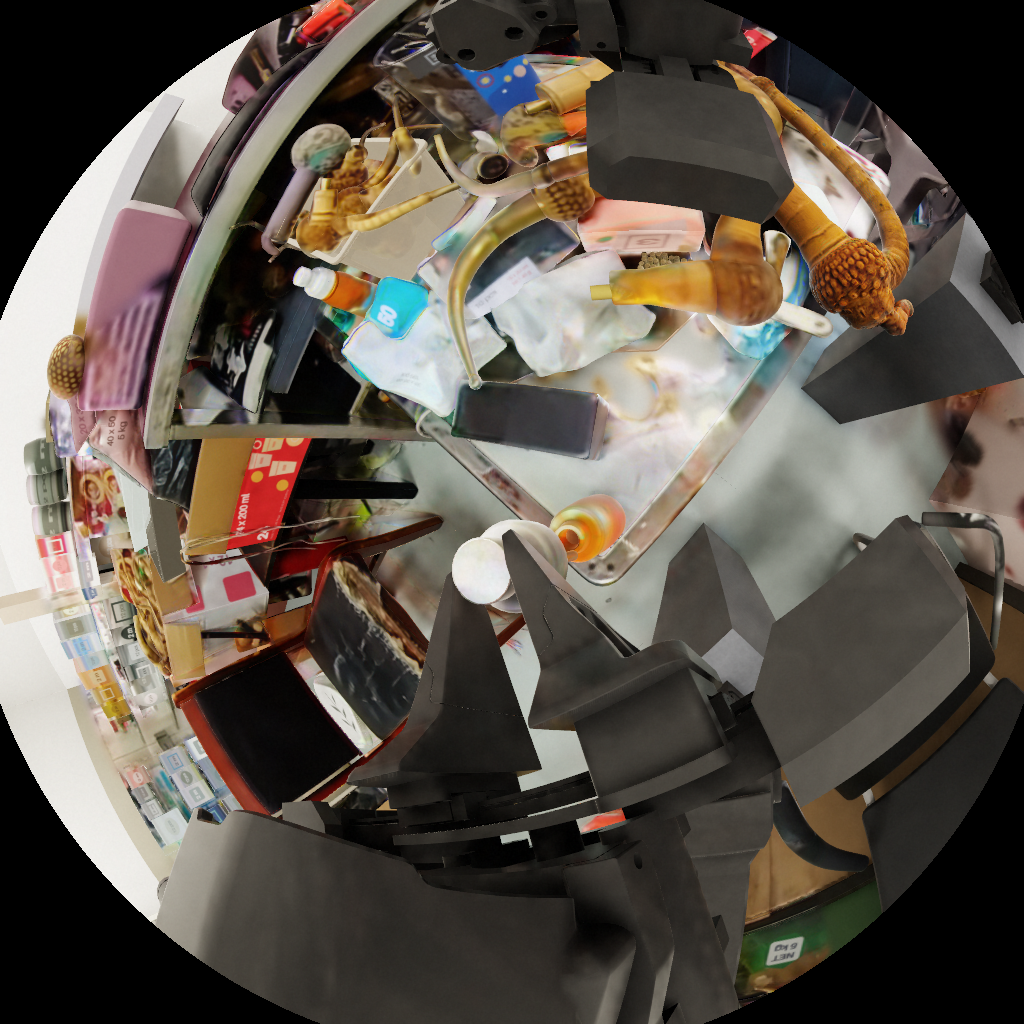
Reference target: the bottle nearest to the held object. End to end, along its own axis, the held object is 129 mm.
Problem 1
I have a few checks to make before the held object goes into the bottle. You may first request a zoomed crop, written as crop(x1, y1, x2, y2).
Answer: crop(540, 500, 640, 600)
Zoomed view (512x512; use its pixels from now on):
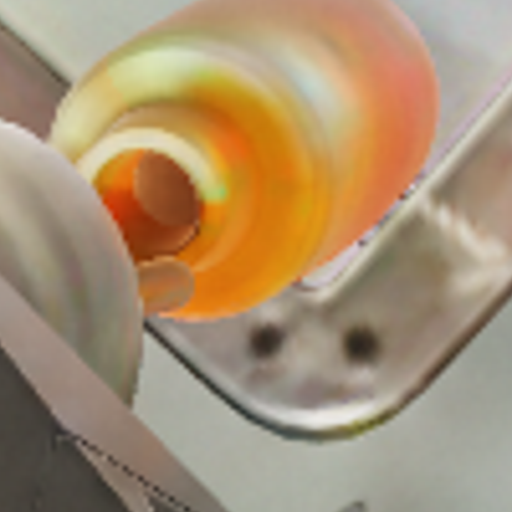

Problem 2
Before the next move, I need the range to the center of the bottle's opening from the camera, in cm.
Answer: 24.8 cm

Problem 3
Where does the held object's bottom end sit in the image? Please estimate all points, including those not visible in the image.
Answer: (170,284)

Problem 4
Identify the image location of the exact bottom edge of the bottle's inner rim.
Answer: (142,260)

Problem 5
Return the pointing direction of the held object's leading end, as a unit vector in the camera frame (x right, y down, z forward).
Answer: [0.40, 0.07, 0.91]

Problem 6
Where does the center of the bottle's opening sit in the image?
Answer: (143,204)

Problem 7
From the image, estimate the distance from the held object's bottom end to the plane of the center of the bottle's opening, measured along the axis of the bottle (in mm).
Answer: 4 mm

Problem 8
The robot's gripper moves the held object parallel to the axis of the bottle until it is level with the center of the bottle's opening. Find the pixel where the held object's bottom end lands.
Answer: (180,276)

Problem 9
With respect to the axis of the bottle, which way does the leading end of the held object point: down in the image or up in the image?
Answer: Down

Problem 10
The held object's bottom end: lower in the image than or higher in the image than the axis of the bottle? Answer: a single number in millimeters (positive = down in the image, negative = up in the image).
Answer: 9

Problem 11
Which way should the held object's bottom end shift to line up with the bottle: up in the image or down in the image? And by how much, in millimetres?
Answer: Up, 9 mm

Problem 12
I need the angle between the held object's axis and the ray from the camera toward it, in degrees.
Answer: 14°

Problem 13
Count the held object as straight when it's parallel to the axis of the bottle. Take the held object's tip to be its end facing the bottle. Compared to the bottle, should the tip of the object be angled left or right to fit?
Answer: Right.

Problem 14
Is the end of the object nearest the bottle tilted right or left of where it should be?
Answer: left

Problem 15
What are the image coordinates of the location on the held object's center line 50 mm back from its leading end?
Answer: (50,302)

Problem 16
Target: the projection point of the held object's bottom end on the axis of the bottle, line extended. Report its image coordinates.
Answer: (133,210)

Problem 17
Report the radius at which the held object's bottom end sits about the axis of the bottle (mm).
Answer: 10 mm
